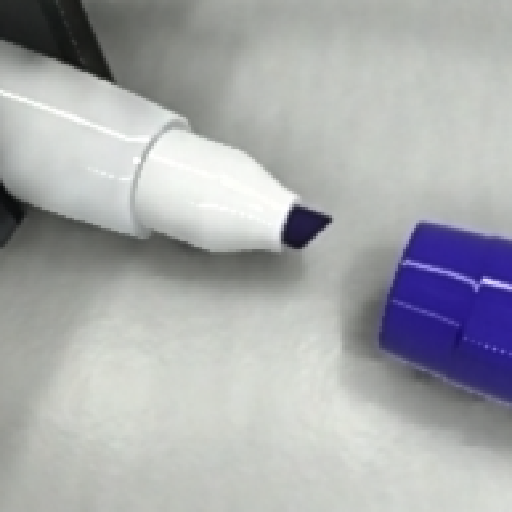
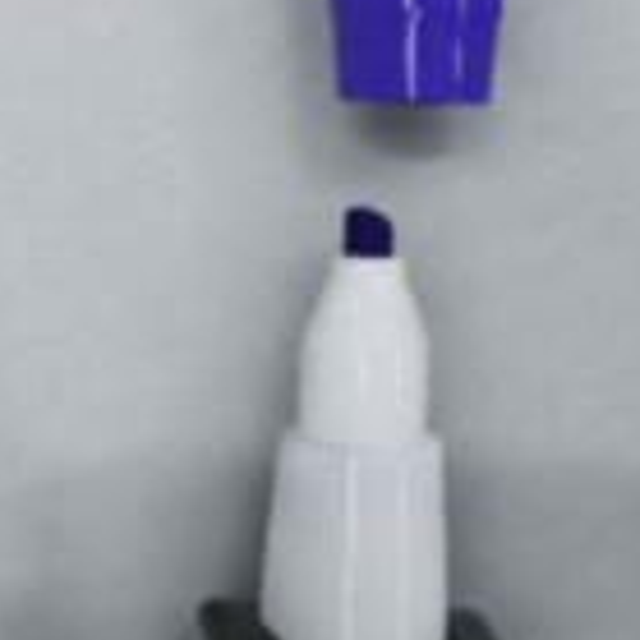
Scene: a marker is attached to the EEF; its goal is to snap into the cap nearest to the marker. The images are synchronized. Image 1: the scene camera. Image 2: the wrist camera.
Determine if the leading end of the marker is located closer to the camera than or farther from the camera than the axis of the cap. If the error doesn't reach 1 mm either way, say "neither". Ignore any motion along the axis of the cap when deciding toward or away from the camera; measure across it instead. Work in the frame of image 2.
neither
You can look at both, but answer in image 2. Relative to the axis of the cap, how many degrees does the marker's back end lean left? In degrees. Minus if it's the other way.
0.3
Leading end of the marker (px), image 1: (329, 230)
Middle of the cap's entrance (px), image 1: (399, 285)
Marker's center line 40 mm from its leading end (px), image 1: (48, 126)
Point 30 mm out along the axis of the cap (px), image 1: (154, 198)
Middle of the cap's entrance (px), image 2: (413, 103)
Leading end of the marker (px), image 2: (365, 206)
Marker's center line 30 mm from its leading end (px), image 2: (353, 523)
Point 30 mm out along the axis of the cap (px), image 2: (403, 424)
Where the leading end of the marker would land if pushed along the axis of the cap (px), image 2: (367, 102)
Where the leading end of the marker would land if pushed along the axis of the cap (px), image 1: (411, 257)
